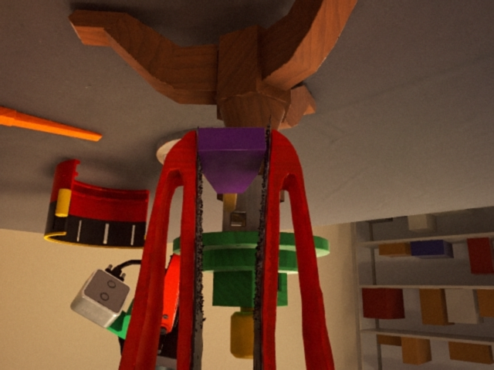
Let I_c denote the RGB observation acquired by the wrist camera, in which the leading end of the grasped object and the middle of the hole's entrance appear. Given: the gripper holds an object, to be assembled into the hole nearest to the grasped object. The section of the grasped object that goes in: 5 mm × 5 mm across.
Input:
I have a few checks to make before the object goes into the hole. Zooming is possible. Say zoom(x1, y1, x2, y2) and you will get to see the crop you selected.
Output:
zoom(190, 170, 290, 270)
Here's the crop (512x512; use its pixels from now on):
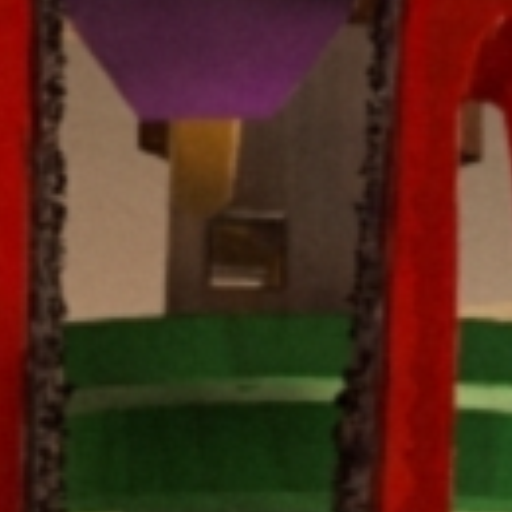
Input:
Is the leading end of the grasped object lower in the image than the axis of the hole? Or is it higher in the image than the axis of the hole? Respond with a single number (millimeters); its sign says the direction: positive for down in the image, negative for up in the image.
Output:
-4.9
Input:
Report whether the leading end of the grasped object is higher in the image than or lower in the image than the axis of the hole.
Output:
higher
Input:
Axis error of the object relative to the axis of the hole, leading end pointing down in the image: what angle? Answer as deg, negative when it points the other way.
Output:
0
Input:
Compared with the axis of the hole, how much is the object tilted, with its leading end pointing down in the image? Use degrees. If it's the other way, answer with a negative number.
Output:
0
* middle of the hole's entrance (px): [245, 250]
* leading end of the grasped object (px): [200, 189]
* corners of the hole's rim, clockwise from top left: [211, 214], [282, 216], [280, 287], [209, 285]
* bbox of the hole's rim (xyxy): [209, 214, 282, 287]
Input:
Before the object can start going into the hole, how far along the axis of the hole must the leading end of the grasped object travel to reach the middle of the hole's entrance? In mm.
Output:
Unclear when looking along the axis: probably 0 to 10 mm. A side view would help.
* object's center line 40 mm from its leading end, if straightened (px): [217, 53]
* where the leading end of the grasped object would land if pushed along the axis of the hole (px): [200, 191]
